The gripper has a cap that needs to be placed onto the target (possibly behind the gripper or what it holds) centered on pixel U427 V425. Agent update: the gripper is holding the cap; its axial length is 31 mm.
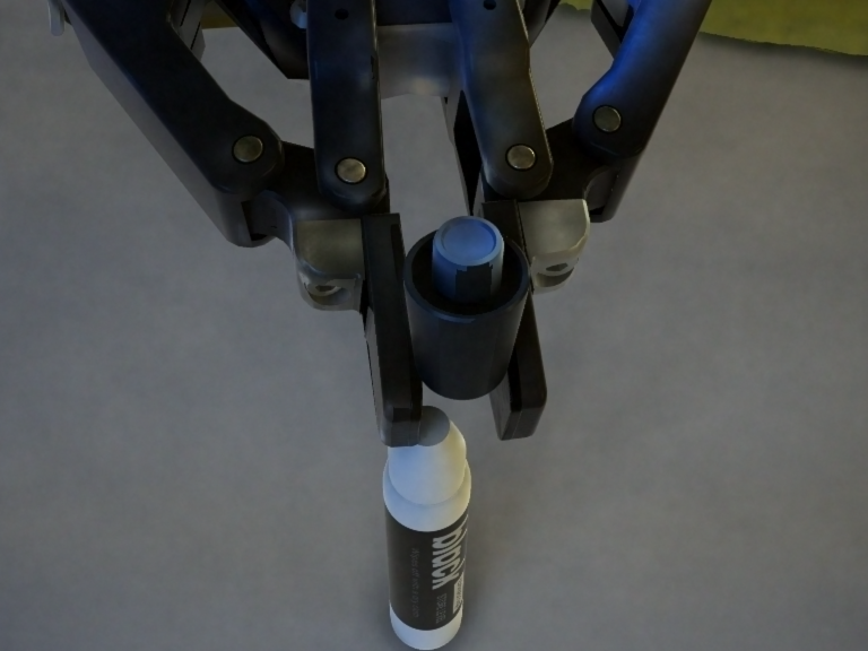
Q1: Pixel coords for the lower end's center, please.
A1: (461, 362)
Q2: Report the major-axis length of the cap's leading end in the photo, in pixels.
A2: 94 px
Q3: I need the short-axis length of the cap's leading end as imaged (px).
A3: 76 px
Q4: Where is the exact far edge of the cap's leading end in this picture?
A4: (462, 325)
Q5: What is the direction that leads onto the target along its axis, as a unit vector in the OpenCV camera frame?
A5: [-0.01, 0.52, 0.85]
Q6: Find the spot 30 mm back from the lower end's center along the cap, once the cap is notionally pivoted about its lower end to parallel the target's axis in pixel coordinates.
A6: (467, 258)
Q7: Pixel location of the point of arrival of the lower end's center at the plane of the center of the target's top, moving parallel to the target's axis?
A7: (458, 408)
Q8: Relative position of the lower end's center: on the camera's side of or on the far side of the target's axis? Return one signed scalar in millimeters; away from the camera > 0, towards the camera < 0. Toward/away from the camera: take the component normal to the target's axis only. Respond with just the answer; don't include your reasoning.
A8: 4
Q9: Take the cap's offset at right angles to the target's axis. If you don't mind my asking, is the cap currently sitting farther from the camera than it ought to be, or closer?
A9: farther
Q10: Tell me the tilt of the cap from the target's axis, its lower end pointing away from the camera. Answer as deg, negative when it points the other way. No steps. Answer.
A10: -5.7
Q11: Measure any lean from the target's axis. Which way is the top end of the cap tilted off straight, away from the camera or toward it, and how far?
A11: Away from the camera, 5.7 degrees
